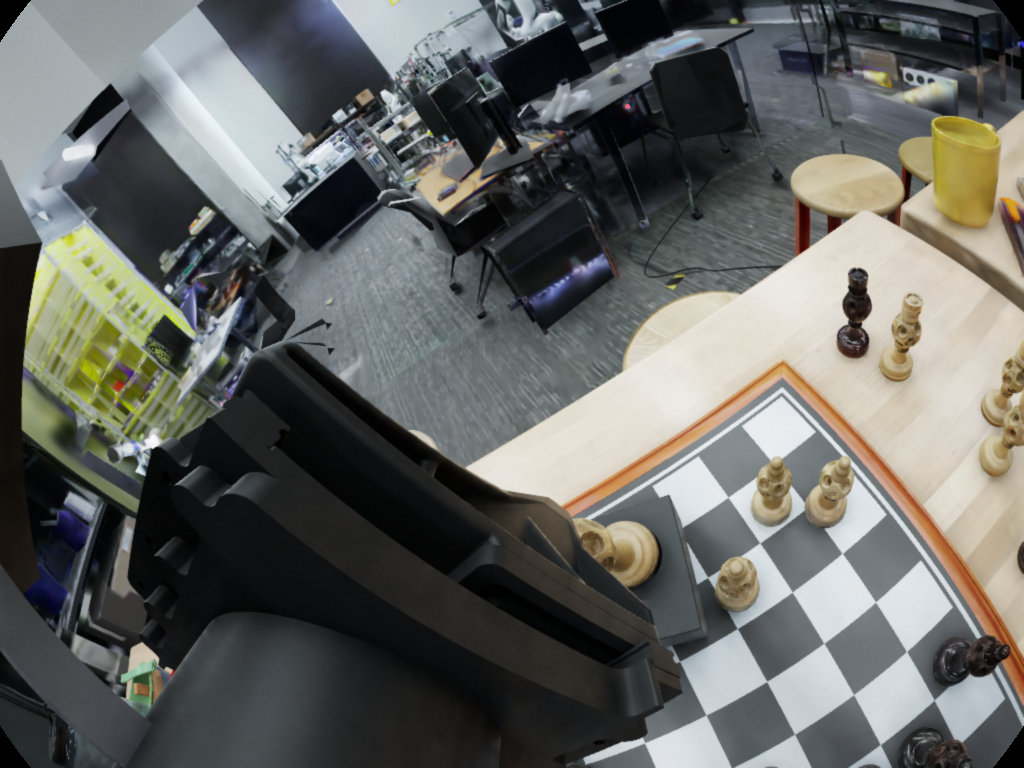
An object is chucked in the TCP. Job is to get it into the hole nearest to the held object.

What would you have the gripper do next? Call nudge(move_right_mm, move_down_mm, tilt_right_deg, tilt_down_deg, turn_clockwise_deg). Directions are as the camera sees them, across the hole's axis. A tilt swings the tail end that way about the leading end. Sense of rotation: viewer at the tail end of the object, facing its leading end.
nudge(-2.7, -1.1, 11, -12, 0)
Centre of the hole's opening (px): (626, 557)
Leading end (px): (627, 554)
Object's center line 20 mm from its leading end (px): (611, 554)
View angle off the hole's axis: 21 degrees
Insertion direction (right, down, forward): [0.47, 0.59, 0.65]
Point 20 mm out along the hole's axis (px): (616, 547)
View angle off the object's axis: 24 degrees
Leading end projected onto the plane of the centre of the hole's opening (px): (631, 558)
